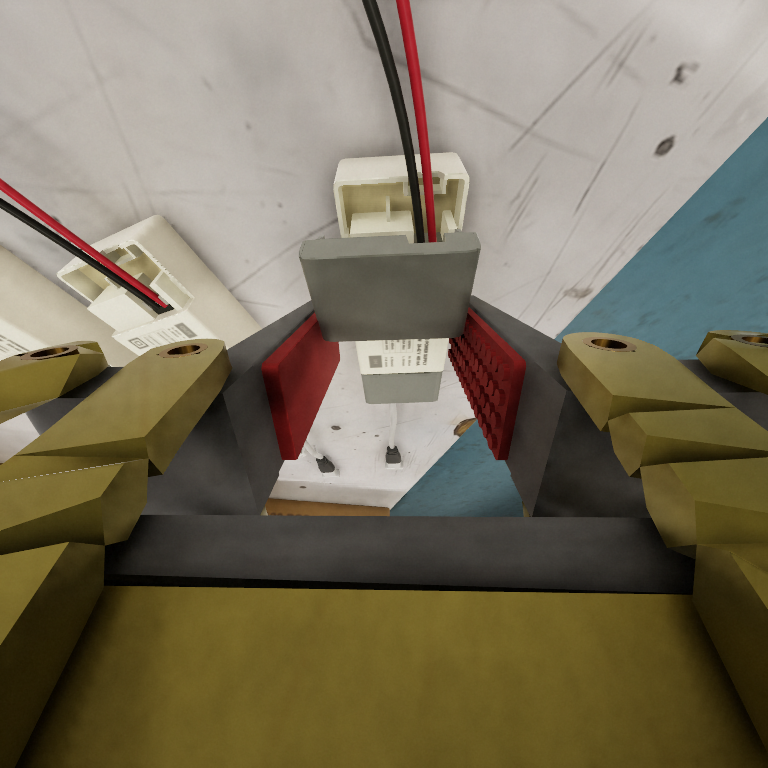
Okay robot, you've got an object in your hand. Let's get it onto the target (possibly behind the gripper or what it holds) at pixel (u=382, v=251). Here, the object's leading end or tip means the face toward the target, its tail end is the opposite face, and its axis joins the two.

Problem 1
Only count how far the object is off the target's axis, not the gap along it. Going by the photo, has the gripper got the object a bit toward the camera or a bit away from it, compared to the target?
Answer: A bit toward the camera, 3.1 mm.

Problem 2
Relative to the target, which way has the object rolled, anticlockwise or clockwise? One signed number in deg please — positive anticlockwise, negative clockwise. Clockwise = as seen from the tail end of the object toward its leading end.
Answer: -0.4

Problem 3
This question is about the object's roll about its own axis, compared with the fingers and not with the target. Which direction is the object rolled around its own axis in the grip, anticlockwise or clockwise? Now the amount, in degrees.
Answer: Anticlockwise, 0.8°

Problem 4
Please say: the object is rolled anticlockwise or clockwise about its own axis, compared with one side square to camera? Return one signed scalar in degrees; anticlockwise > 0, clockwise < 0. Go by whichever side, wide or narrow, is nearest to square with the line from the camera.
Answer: 1.6

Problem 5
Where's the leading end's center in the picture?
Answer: (390, 269)

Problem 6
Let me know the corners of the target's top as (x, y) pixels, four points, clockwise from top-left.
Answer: (348, 233), (413, 229), (413, 267), (354, 271)

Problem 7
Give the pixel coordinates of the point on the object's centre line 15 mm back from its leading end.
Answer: (390, 302)

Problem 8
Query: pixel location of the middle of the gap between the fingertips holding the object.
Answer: (393, 331)

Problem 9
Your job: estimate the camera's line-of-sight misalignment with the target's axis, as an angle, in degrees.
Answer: 28.3°

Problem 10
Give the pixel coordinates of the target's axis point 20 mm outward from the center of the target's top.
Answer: (383, 288)

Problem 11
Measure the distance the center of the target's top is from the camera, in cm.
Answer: 10.6 cm

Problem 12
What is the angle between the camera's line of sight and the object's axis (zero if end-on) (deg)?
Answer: 30.9°

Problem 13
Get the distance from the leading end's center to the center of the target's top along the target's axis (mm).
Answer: 15.9 mm

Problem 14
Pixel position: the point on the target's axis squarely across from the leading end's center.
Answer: (382, 279)

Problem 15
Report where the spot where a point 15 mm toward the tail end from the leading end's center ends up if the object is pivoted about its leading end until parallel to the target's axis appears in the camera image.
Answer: (391, 302)

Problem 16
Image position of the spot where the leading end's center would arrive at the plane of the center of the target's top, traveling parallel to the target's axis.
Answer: (389, 241)

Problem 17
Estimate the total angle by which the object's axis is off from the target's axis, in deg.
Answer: 1.3°
